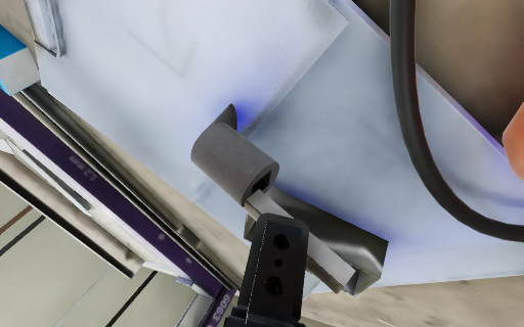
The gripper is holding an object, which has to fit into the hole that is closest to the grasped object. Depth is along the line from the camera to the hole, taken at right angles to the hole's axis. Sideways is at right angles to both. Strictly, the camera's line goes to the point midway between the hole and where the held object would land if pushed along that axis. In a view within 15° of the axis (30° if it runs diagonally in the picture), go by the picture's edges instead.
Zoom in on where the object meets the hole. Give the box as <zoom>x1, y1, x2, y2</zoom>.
<zoom>180, 130, 290, 240</zoom>
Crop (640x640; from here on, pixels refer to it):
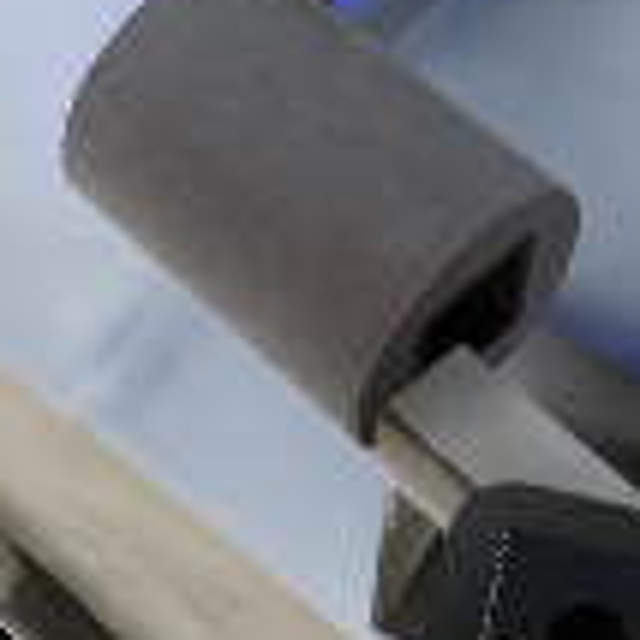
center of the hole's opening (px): (472, 323)
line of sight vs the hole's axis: 71 deg
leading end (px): (419, 406)
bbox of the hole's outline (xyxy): [421, 244, 525, 400]
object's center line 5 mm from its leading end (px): (463, 444)
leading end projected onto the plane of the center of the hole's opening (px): (415, 403)
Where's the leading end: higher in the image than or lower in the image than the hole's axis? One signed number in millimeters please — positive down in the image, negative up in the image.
8.1
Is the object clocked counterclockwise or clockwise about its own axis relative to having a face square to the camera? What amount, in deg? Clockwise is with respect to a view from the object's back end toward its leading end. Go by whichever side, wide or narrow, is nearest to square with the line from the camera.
clockwise, 24 deg
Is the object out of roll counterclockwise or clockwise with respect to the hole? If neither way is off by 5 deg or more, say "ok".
ok
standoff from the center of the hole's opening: 0.4 mm
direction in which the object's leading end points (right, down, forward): [-0.72, -0.58, 0.38]
